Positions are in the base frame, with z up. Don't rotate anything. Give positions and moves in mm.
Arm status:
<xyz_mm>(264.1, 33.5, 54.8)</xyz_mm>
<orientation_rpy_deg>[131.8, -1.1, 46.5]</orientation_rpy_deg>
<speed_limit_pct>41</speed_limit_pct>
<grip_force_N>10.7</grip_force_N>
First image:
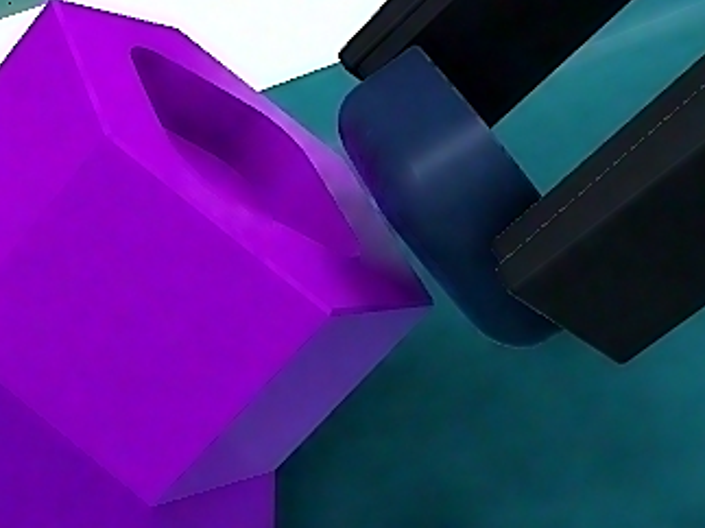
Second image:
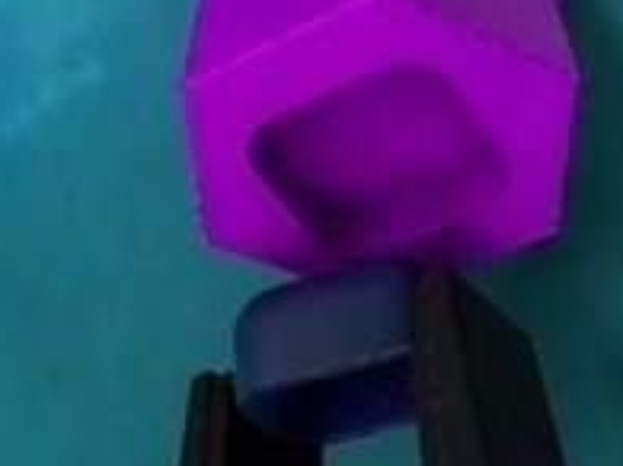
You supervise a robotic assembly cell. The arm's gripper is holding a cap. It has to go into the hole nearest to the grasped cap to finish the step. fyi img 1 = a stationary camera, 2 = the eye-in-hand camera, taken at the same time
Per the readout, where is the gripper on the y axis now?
33.5 mm
